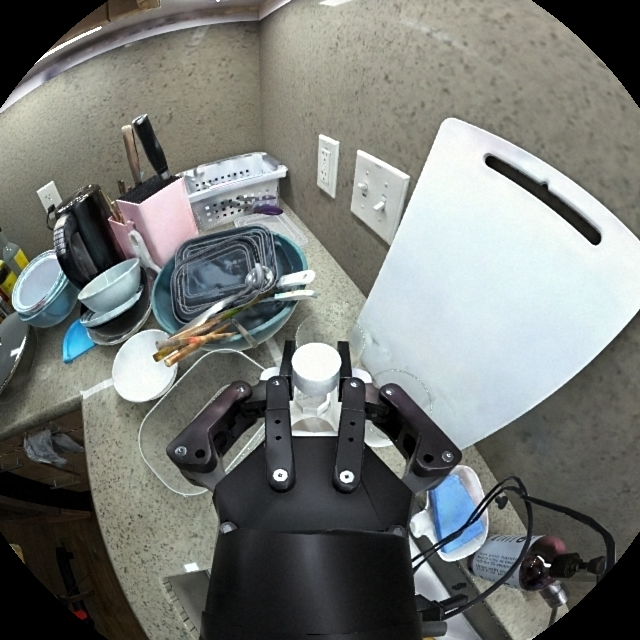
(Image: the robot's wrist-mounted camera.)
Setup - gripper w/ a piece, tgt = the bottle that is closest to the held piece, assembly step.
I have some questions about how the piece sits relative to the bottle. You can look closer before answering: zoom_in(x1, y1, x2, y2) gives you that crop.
zoom_in(260, 330, 360, 430)
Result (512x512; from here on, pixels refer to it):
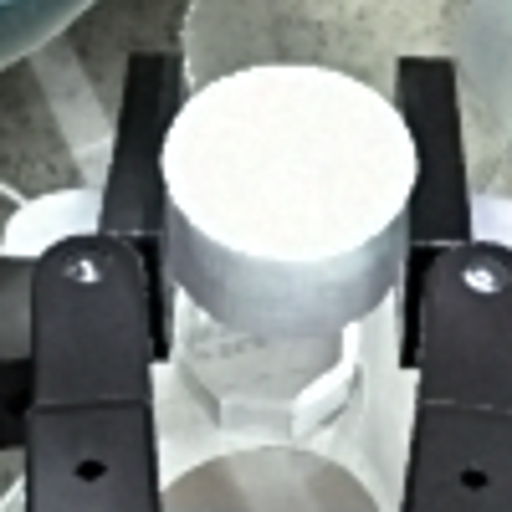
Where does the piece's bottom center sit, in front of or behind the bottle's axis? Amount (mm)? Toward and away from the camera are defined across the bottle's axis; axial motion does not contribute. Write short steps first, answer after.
Bottom at (286, 239), bottle at (268, 324)
Gap along the axis ≈ 10.9 mm
Pushed straight on, it lands at (284, 272)
Its miss has a component of 52.7 px away from the viewer
Scale that way ≈ 6.92 px/mm
Offset = 52.7 / 6.92 = 7.6 mm
Final answer: 7.6 mm behind
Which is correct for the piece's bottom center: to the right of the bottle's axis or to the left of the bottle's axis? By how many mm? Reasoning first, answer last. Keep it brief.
Bottom at (286, 239), bottle at (268, 324)
Gap along the axis ≈ 10.9 mm
Pushed straight on, it lands at (284, 272)
Its miss has a component of 13.9 px to the right
Scale that way ≈ 7.56 px/mm
Offset = 13.9 / 7.56 = 1.8 mm
Final answer: 1.8 mm right
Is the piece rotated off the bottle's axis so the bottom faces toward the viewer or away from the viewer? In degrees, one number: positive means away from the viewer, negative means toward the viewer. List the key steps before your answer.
Bottom at (286, 239)
10 mm back along its center line: (288, 191)
If it were straight, that would be at (288, 204)
The difference has a component of 13.6 px away from the viewer
At about 7.38 px/mm, that's 13.6 / 7.38 = 1.8 mm
Its tail end leans asin(1.8 / 10) = 10° that way, so its bottom points toward the viewer
Final answer: -10
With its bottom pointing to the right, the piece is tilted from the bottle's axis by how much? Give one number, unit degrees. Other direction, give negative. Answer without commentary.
1
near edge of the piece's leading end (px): (282, 341)
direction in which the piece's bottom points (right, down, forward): [-0.03, 0.74, 0.67]
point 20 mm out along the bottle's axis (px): (270, 264)
